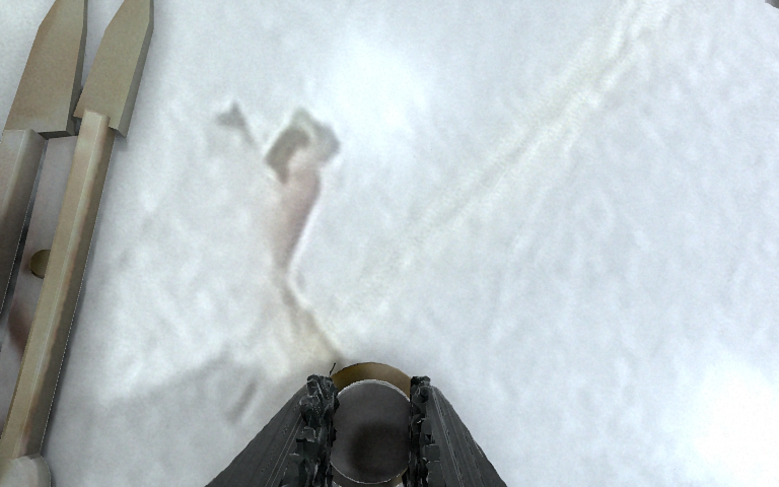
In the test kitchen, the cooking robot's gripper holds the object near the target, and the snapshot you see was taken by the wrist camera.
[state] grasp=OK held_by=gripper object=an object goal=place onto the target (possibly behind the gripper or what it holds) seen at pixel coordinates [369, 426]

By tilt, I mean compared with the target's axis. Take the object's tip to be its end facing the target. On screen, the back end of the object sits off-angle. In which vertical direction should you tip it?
Up
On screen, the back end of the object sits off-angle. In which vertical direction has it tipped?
Down
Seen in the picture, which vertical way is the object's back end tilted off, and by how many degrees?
Down, 6°
